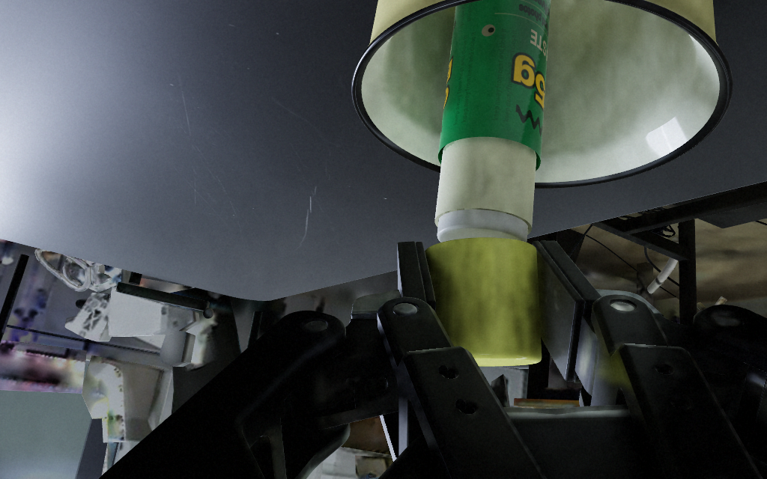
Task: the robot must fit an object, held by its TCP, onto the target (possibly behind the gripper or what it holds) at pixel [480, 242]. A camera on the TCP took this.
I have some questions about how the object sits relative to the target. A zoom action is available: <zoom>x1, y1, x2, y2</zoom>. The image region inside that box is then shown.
<zoom>330, 150, 590, 410</zoom>
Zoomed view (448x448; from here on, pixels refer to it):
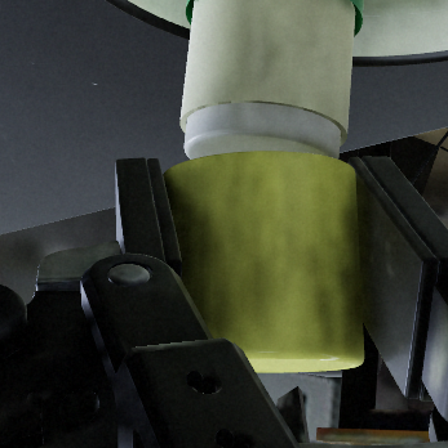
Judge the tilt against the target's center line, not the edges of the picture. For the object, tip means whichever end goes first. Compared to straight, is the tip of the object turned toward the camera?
Yes
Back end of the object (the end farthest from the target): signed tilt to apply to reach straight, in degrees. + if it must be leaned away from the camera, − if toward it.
-3.2°
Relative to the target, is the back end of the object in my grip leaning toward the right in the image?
Yes
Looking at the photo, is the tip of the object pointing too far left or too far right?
It's pointing too far left.
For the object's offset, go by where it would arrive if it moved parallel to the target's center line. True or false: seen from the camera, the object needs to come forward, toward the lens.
False
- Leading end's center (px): (257, 176)
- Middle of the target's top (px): (259, 160)
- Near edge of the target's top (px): (262, 134)
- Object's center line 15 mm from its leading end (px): (260, 269)
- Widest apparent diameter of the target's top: 155 px
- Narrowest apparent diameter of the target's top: 48 px
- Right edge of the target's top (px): (338, 167)
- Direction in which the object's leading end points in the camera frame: [0.01, -0.96, 0.27]
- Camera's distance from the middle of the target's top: 17.3 cm
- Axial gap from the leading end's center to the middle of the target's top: 3.5 mm
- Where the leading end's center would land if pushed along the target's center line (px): (259, 155)
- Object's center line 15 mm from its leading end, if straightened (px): (248, 268)
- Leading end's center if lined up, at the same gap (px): (257, 180)
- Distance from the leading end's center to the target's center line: 2.4 mm
